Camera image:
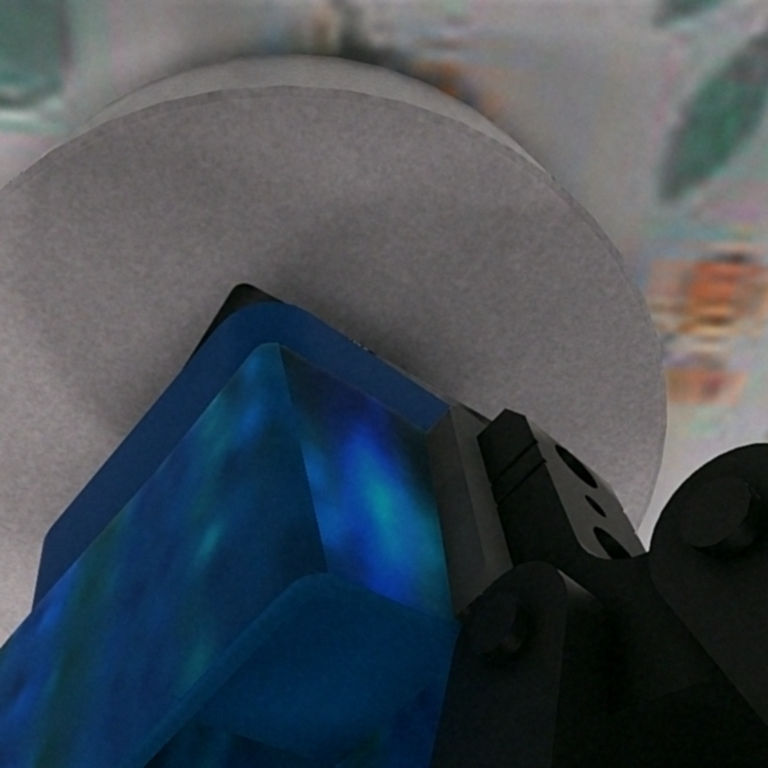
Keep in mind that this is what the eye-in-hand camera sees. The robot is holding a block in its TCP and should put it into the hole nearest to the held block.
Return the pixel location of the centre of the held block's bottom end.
(293, 511)
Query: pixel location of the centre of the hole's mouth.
(300, 479)
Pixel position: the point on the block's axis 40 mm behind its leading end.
(336, 741)
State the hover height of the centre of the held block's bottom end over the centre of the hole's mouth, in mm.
27.5 mm
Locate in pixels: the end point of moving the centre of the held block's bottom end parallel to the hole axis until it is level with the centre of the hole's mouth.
(295, 421)
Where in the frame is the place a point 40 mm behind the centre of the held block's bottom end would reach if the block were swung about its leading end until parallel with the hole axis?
(290, 726)
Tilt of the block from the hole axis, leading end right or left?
Left
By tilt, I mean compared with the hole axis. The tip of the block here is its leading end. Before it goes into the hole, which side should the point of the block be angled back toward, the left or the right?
It should be angled back toward the right.
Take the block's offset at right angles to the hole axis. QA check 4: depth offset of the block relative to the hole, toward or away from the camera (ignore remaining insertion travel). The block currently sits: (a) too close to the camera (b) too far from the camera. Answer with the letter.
a
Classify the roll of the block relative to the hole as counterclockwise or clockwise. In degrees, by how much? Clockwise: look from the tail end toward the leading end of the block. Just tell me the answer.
Clockwise, 6.7 degrees
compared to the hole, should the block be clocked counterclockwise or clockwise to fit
counterclockwise
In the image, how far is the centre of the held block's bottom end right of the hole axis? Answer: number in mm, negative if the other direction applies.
-1.1
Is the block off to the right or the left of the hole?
It's off to the left.
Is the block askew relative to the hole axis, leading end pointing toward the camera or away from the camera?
Toward
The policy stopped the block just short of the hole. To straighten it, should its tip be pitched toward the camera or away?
Its tip should be pitched away from the camera.
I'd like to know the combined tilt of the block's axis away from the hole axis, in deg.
9.3 degrees
